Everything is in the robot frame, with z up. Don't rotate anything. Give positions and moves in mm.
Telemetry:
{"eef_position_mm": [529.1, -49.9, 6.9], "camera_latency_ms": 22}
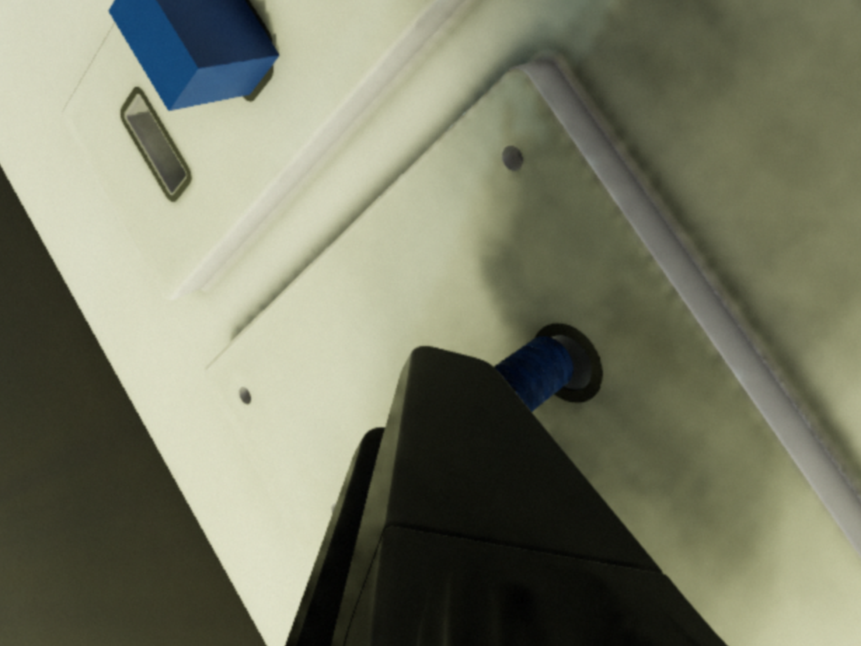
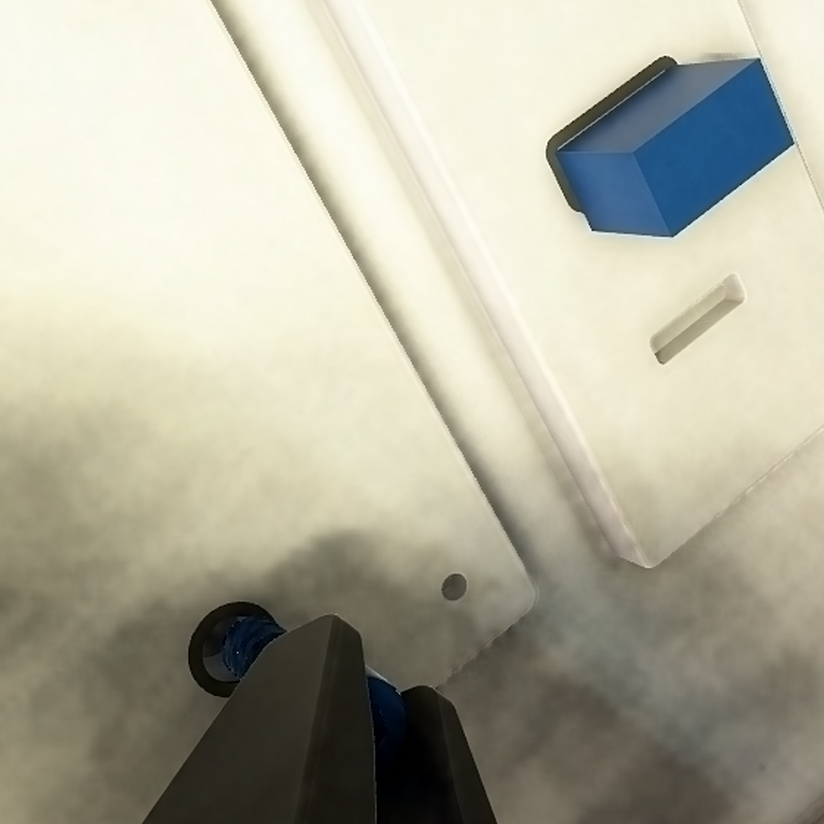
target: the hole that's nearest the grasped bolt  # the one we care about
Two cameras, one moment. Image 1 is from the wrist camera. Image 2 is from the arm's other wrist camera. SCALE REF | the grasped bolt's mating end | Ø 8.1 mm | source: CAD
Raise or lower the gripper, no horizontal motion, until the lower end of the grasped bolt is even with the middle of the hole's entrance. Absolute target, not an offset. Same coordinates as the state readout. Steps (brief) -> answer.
Now at [529.1, -49.9, 6.9]
Move by [0.0, 0.0, -2.2]
x: 529.1 + 0.0 = 529.1
y: -49.9 + 0.0 = -49.9
z: 6.9 - 2.2 = 4.7
So: [529.1, -49.9, 4.7]
